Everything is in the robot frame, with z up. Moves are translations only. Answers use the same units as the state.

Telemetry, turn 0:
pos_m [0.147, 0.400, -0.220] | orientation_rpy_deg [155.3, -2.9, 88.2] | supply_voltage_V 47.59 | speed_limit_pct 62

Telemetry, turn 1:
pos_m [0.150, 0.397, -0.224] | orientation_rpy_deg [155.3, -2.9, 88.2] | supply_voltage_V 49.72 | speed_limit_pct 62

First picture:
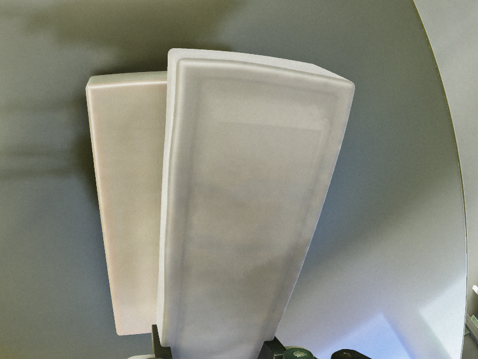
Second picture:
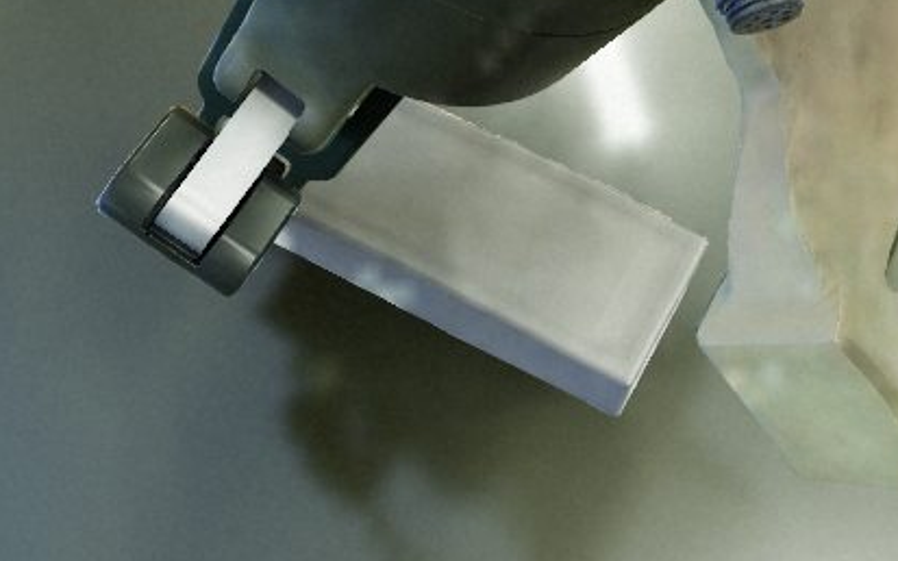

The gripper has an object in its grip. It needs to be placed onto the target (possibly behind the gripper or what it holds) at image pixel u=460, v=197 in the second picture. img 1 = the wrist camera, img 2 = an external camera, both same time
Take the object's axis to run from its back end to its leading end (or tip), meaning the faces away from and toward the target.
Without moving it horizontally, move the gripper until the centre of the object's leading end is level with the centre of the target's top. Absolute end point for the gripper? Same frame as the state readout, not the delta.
[0.150, 0.397, -0.235]
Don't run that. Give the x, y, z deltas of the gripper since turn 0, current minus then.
[0.003, -0.003, -0.004]
